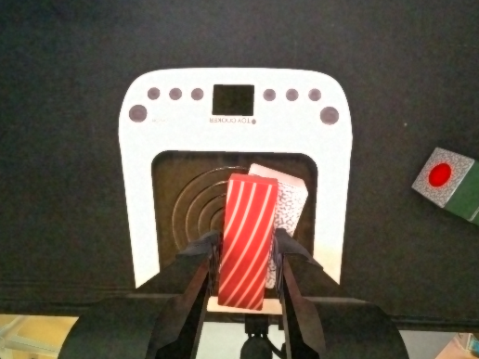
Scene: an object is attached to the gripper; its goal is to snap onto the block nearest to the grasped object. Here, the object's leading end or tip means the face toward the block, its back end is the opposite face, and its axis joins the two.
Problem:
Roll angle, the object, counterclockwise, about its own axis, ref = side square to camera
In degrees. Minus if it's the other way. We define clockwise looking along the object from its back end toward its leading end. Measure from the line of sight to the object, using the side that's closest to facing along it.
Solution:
3

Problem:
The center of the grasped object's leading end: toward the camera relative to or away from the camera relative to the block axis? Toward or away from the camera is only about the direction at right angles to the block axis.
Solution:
Toward

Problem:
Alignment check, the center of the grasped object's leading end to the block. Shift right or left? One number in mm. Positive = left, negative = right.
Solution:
-7.6

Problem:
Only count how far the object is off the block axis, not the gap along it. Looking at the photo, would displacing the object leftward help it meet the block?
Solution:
No

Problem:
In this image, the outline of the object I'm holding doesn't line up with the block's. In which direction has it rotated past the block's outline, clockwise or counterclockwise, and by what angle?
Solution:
Counterclockwise, 11°.

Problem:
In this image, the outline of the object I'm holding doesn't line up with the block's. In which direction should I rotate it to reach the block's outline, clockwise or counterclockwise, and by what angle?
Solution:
Clockwise, 11°.
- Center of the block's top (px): (261,234)
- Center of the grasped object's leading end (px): (248,237)
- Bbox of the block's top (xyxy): [216, 171, 310, 290]
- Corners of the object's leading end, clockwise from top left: (231,172), (278,178), (262,296), (221,291)
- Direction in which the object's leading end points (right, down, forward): [0.04, -0.20, 0.98]
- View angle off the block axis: 32 deg
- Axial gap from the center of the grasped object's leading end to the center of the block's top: 10.7 mm
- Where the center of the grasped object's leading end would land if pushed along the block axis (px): (249,227)
